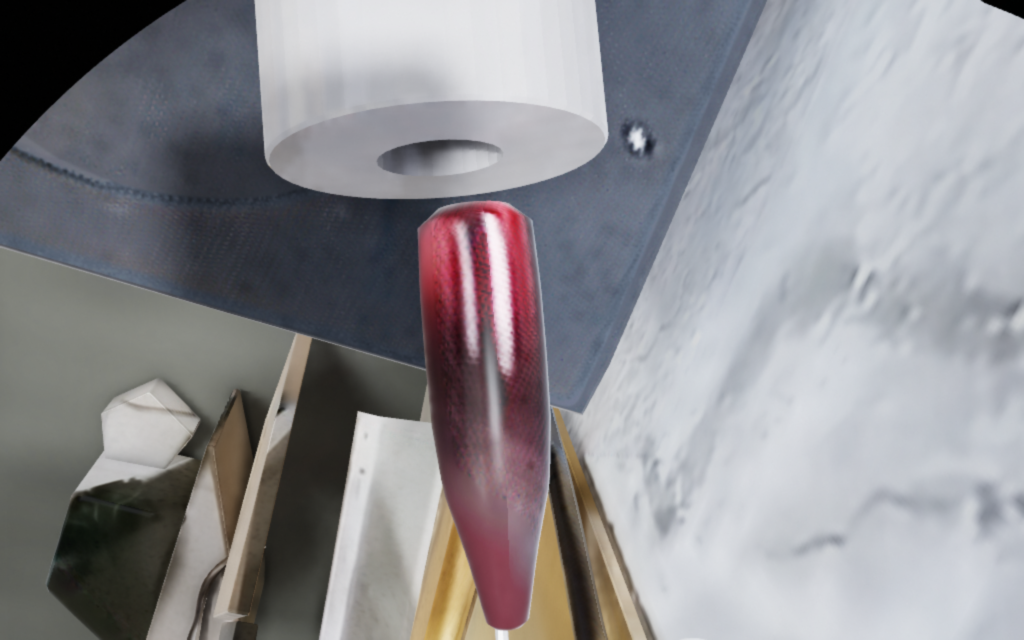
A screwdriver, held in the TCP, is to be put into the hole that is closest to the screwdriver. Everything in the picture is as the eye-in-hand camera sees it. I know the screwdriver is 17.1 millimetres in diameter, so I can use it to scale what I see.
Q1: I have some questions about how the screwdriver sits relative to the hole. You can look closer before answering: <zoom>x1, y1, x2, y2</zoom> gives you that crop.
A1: <zoom>90, 20, 710, 640</zoom>
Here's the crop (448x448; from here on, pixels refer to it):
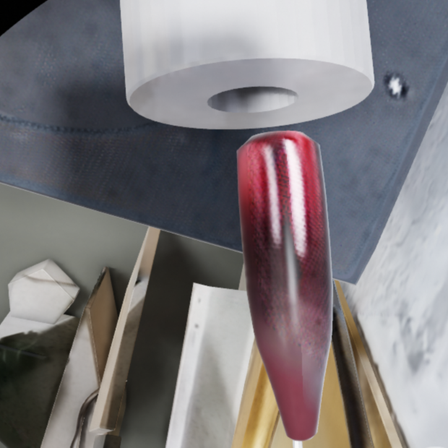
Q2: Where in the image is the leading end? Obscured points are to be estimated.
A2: [277, 136]
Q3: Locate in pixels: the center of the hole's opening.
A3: [253, 100]
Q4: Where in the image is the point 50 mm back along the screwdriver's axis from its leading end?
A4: [297, 392]
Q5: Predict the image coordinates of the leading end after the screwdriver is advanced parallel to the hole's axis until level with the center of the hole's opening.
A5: [273, 91]
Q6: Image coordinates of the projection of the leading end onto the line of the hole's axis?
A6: [256, 143]
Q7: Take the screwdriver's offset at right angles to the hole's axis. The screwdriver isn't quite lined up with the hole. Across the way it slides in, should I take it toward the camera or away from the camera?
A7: away
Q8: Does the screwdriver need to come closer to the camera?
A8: No.
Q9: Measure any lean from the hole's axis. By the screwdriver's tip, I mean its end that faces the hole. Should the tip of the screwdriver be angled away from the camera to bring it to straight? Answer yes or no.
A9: yes
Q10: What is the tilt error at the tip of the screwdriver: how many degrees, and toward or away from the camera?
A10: 2° toward the camera
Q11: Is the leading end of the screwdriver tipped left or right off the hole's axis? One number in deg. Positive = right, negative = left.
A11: 0
